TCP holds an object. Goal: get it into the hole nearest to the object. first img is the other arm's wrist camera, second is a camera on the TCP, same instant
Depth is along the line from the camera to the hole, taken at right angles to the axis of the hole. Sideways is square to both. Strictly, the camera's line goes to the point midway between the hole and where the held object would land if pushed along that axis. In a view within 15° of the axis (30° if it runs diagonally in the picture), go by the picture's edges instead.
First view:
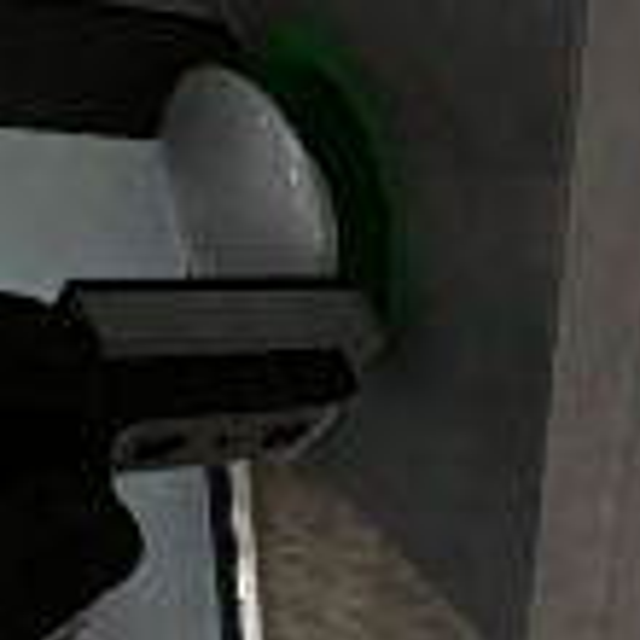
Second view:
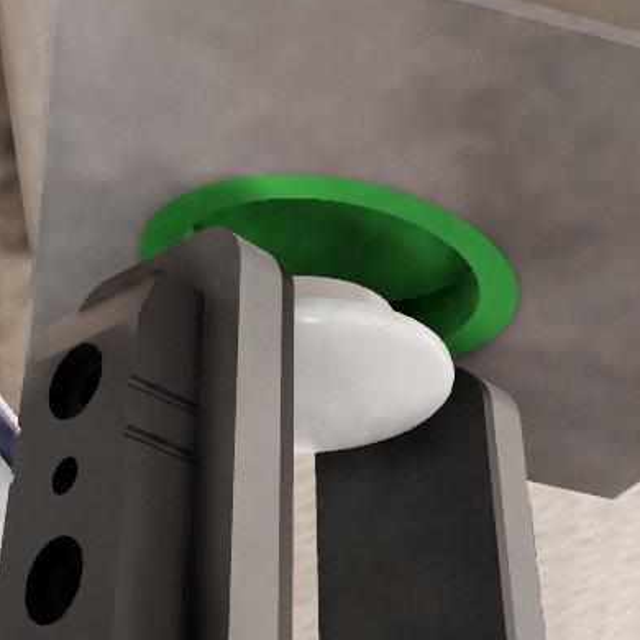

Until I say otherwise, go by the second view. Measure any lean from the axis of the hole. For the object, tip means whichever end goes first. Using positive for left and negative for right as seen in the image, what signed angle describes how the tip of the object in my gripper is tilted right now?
9°
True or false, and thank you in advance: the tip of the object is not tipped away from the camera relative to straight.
False
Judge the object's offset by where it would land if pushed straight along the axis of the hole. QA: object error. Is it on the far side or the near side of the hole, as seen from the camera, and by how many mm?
Far side, 1.6 mm
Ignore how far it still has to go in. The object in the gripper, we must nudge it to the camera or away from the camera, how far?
To the camera, 1.6 mm.
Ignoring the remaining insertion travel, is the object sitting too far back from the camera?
Yes.
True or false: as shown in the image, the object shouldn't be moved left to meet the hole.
True
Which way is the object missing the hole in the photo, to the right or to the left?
It's missing it to the left.
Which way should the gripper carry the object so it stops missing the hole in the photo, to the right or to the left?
It should carry it to the right.
